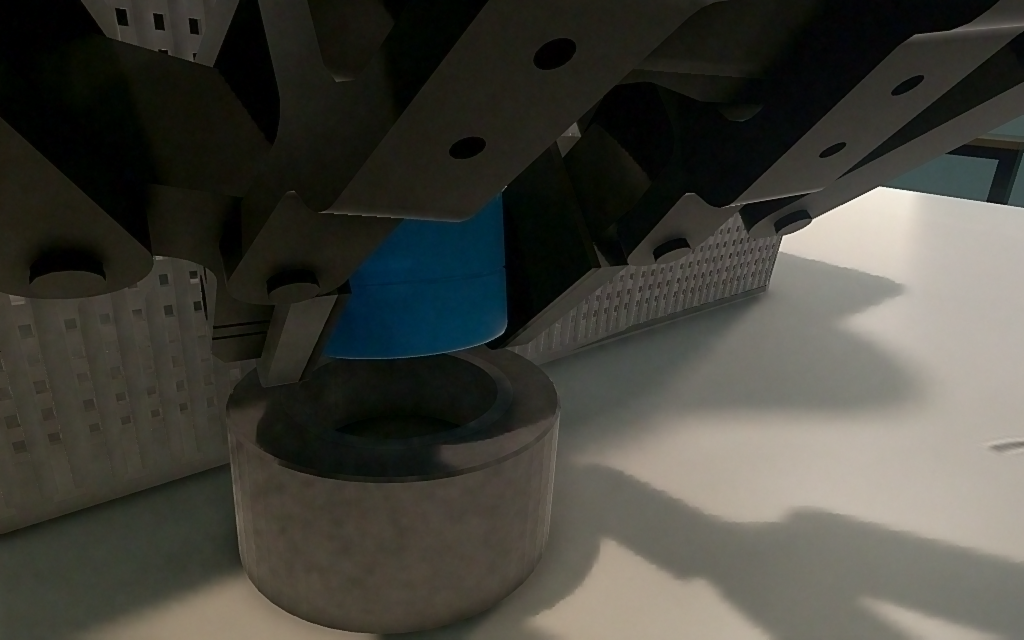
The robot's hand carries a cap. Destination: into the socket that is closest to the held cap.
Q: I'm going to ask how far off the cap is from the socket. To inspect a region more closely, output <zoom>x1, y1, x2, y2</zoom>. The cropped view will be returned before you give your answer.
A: <zoom>250, 150, 650, 550</zoom>
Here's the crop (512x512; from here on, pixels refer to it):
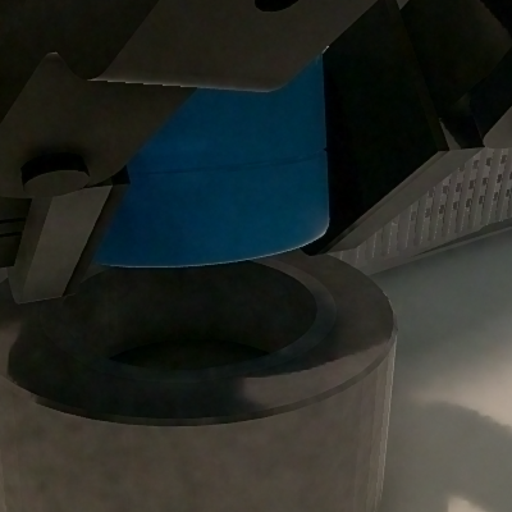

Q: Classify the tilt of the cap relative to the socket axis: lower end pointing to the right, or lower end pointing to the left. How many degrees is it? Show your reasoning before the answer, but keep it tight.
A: Lower end at (205, 241)
10 mm back along its center line: (198, 165)
If it were straight, that would be at (206, 167)
The difference has a component of 7.5 px to the left
At about 7.97 px/mm, that's 7.5 / 7.97 = 0.9 mm
Its top leans asin(0.9 / 10) = 5° that way, so its lower end points to the right
Answer: right, 5°

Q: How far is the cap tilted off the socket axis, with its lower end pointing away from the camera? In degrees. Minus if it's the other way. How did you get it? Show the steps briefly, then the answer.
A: Lower end at (205, 241)
10 mm back along its center line: (198, 165)
If it were straight, that would be at (206, 167)
The difference has a component of 4.5 px further from the camera
At about 2.29 px/mm, that's 4.5 / 2.29 = 2.0 mm
Its top leans asin(2.0 / 10) = 12° that way, so its lower end points nearer to the camera
Answer: -12

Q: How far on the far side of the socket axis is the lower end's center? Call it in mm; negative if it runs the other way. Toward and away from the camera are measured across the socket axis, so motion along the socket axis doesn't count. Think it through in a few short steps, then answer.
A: Lower end at (205, 241), socket at (192, 304)
Gap along the axis ≈ 10.5 mm
Pushed straight in, it lands at (205, 314)
Its miss has a component of 9.9 px nearer to the camera
Scale that way ≈ 3.29 px/mm
Offset = 9.9 / 3.29 = 3.0 mm
Answer: -3.0

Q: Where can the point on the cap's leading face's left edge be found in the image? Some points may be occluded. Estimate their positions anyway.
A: (74, 253)
